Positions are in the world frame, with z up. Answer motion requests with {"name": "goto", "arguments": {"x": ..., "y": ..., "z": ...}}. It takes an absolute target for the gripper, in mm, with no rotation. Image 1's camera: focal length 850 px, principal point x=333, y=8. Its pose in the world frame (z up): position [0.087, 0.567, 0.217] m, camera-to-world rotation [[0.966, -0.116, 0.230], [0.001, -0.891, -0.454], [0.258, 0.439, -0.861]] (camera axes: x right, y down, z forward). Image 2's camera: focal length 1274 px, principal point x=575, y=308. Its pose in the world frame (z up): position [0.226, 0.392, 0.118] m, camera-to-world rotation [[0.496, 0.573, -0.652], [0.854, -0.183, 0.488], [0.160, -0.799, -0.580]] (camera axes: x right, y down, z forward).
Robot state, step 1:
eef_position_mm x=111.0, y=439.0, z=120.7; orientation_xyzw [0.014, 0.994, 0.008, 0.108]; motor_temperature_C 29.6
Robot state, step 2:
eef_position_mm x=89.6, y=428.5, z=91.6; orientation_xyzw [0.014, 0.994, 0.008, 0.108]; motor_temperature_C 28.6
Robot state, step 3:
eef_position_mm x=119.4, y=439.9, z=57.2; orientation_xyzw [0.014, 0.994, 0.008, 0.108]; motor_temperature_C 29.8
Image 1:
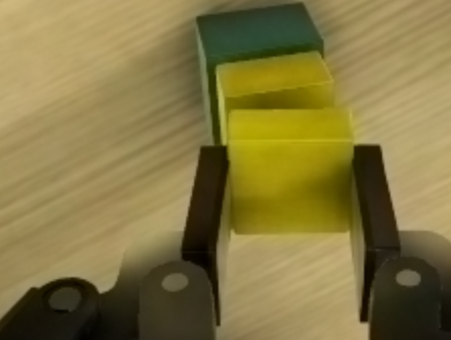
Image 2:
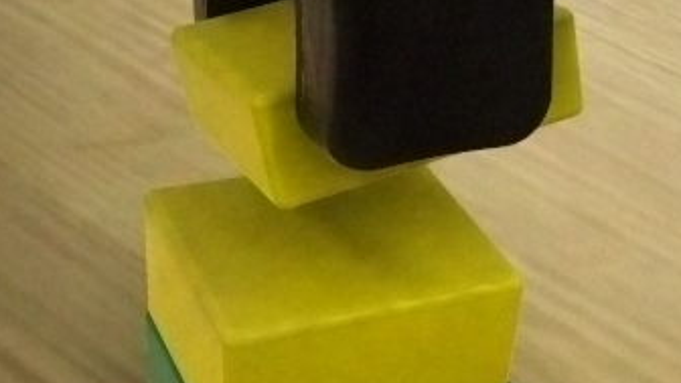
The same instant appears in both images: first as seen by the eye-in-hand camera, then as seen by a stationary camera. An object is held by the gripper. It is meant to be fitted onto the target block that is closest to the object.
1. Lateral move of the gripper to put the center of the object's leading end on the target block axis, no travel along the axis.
{"name": "goto", "arguments": {"x": 119.8, "y": 434.9, "z": 57.2}}
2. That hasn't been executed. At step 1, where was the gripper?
x=111.0, y=439.0, z=120.7
